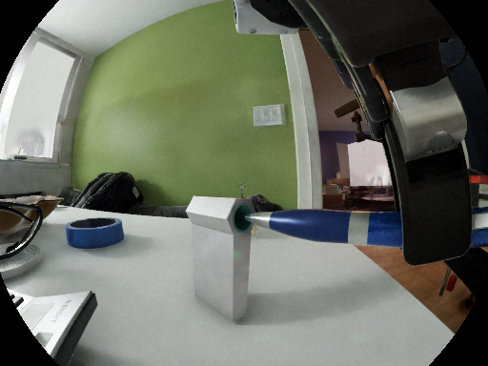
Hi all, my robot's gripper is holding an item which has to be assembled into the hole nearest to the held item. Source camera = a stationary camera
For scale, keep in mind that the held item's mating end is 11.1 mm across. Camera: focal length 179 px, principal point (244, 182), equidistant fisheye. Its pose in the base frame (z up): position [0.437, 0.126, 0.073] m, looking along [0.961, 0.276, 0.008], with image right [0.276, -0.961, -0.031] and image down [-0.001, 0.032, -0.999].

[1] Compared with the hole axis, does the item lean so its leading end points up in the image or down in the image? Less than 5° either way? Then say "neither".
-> neither
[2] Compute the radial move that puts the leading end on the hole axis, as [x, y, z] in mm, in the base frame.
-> [0.6, -0.3, -0.6]
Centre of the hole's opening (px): (243, 217)
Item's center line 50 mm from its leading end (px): (365, 228)
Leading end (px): (246, 217)
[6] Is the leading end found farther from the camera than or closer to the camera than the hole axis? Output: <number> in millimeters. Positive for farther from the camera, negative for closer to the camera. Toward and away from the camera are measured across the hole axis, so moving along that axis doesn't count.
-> -1
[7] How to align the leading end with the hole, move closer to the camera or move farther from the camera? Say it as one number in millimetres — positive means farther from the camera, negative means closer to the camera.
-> 1
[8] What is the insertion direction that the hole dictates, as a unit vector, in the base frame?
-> [0.45, 0.89, 0.00]
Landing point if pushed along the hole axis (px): (242, 216)
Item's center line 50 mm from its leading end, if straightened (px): (365, 228)
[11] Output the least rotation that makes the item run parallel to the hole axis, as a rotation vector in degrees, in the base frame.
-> [0, 0, 0]
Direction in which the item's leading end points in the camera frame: [-0.73, 0.03, 0.68]
